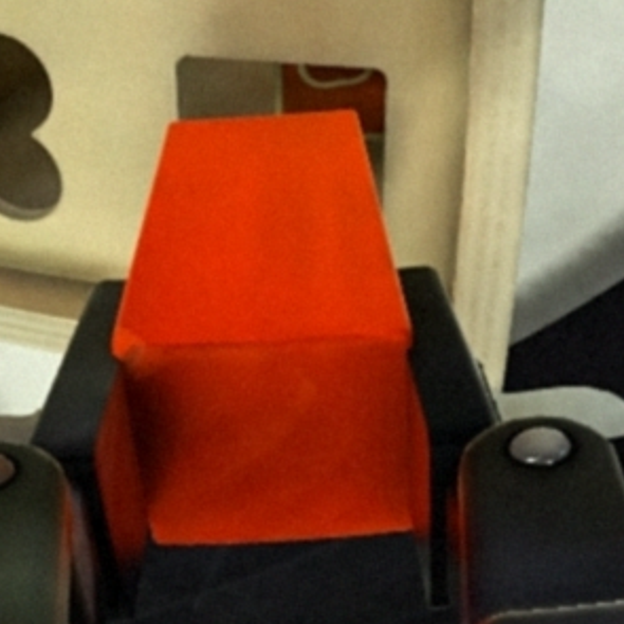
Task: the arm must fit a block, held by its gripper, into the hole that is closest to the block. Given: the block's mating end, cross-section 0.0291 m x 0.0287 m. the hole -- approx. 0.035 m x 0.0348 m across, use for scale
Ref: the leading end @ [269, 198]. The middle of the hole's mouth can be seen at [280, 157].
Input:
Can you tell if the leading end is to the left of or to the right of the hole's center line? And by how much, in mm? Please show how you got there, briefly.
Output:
Leading end at [269, 198], hole at [280, 157]
Gap along the axis ≈ 12.9 mm
Pushed straight in, it lands at [284, 159]
Its miss has a component of 5.0 px right
Scale that way ≈ 5.97 px/mm
Offset = 5.0 / 5.97 = 0.8 mm
Answer: 0.8 mm right
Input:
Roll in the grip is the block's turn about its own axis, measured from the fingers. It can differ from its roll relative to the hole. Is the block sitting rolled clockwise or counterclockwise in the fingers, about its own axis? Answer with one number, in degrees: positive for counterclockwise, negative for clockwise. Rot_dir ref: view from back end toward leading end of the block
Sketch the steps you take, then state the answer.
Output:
Across its leading end, its midline runs from [178, 204] to [361, 190]
Square in the fingers, that would run from [178, 202] to [361, 192]
So it's rolled about 1° counterclockwise
Answer: +1
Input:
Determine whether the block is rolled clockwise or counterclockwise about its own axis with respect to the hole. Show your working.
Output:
Across its leading end, its midline runs from [178, 204] to [361, 190]
Matched to the hole, that would run from [177, 197] to [361, 196]
So it's rolled about 5° counterclockwise
Answer: Counterclockwise
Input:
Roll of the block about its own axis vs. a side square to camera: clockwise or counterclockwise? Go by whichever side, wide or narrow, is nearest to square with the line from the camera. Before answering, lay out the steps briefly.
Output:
Across its leading end, its midline runs from [178, 204] to [361, 190]
Square to the camera, that would run from [177, 198] to [361, 195]
So it's rolled about 4° counterclockwise
Answer: Counterclockwise
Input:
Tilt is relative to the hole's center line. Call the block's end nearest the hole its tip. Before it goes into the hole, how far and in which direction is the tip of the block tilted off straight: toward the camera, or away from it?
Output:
9° away from the camera
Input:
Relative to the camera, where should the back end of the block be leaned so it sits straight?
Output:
Away from the camera
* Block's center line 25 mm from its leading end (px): [271, 280]
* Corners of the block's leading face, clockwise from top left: [167, 120], [356, 105], [366, 268], [189, 281]
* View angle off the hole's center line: 31°
